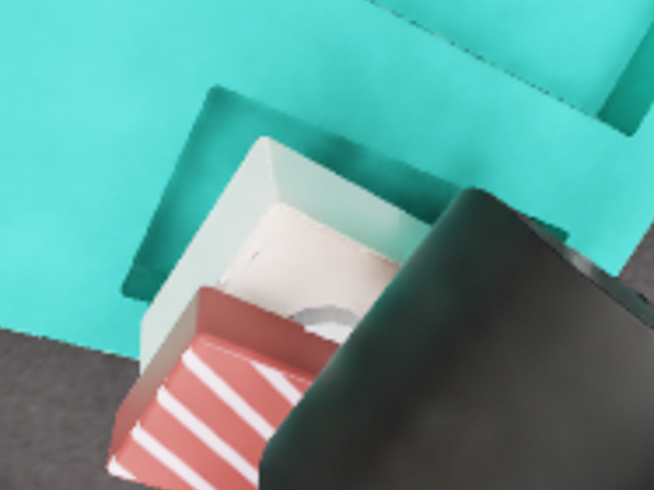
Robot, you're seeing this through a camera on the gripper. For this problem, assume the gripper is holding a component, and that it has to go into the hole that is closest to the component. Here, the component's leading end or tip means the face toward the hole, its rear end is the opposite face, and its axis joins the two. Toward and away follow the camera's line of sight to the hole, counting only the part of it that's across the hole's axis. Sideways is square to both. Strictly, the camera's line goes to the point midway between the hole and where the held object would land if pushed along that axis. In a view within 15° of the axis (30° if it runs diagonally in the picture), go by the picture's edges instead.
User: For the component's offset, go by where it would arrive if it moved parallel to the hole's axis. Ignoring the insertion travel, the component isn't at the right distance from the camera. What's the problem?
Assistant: It's too far from the camera.
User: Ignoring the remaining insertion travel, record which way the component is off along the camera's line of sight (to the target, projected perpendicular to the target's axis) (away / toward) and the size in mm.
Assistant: Away, 4 mm
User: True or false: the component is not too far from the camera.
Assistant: False
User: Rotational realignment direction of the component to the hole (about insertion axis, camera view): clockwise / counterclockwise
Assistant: counterclockwise
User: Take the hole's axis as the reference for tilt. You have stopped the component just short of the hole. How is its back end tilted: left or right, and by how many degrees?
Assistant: Left, 7°
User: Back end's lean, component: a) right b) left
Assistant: b
